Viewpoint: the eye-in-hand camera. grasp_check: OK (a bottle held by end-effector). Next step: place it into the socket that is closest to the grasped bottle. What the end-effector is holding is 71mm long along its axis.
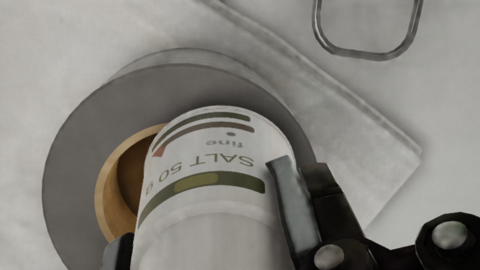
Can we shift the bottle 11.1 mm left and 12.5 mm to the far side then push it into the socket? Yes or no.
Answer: No. Swing the bottle's tail end 8.9 degrees to the near side, pivoting on its leading end. Then make that move, and push it straight in.
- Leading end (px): x=220, y=171
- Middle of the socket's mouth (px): x=183, y=202
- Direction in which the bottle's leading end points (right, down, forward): [-0.04, -0.40, 0.92]
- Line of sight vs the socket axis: 21.8 degrees
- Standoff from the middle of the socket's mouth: 4.7 mm
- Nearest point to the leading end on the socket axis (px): x=182, y=208
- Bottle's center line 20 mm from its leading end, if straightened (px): x=221, y=194
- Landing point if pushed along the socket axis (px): x=220, y=166
